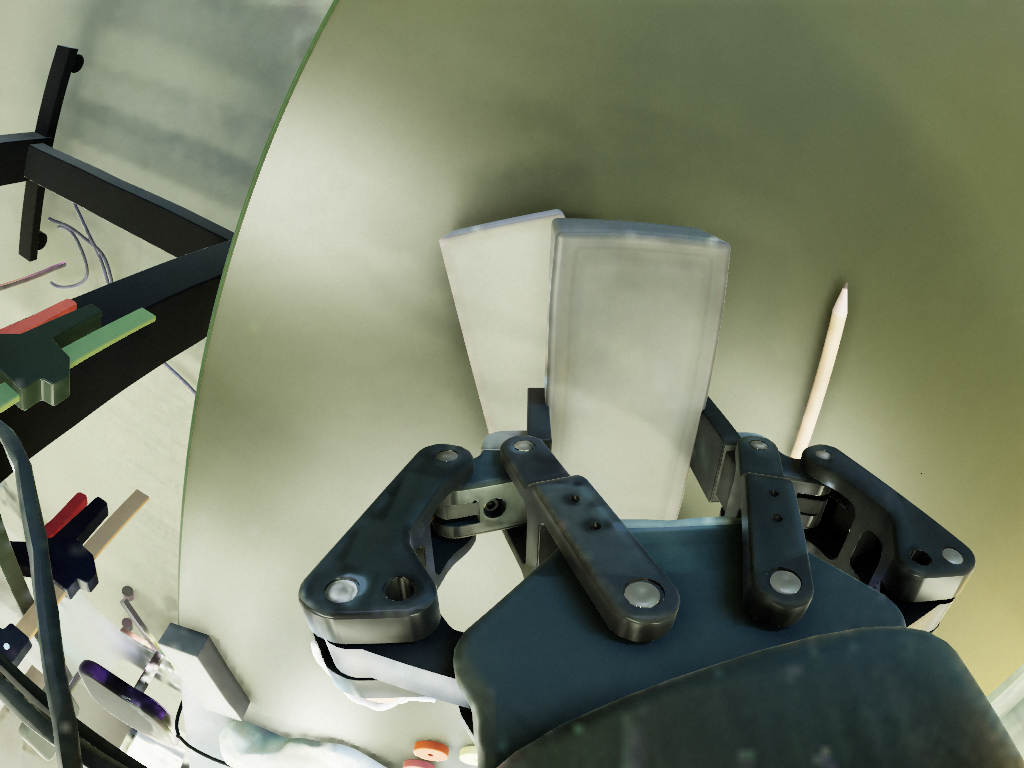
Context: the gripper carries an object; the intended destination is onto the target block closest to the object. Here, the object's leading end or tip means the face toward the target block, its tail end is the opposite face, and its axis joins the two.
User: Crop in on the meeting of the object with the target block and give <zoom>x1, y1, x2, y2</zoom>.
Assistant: <zoom>260, 80, 870, 690</zoom>
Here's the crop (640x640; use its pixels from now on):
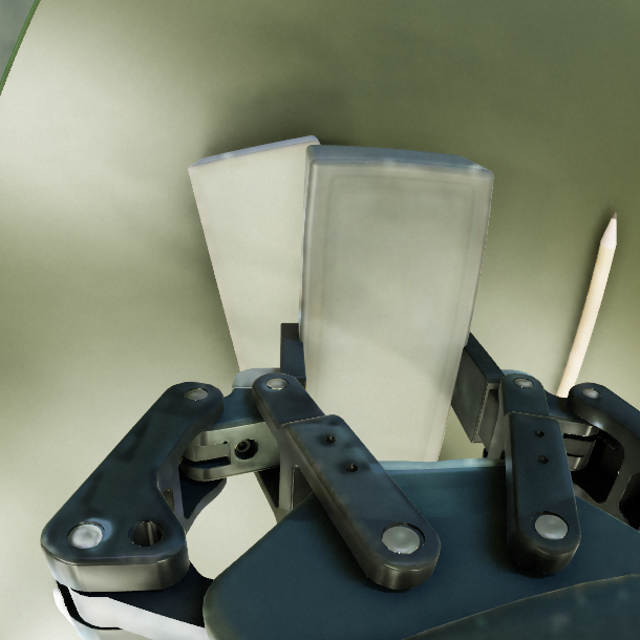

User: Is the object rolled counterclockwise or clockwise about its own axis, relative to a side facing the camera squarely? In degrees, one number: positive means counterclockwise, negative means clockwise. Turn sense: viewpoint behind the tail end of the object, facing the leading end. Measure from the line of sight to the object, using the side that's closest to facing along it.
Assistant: -20.9

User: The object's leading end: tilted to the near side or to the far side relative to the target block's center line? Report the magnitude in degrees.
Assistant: Near side, 1.9°

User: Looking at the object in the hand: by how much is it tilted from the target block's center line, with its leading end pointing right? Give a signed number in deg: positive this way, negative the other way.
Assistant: 0.4

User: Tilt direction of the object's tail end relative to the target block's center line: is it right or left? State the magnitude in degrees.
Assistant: Left, 0.4°

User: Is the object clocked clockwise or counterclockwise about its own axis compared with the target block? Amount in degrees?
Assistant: Clockwise, 12.8°

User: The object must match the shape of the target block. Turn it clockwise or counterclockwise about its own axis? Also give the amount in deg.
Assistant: Counterclockwise, 12.8°

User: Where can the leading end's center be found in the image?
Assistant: (368, 329)

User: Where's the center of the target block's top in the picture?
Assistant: (285, 309)

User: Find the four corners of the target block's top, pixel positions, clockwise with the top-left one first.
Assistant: (187, 168), (320, 141), (365, 425), (257, 442)

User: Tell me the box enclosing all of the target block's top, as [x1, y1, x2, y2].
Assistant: [187, 141, 365, 442]

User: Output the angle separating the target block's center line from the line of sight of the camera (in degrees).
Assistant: 23.3°

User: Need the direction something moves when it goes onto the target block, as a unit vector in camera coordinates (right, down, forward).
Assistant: [0.04, -0.41, 0.91]

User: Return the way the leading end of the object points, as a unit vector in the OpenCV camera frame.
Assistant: [0.04, -0.44, 0.90]

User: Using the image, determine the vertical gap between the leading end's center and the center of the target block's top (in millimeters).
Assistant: 24.4 mm

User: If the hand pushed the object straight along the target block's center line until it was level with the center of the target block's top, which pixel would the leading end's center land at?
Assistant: (359, 302)

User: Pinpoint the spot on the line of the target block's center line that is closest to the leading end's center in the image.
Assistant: (285, 337)

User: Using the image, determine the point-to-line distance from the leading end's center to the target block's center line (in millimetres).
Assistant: 29.3 mm
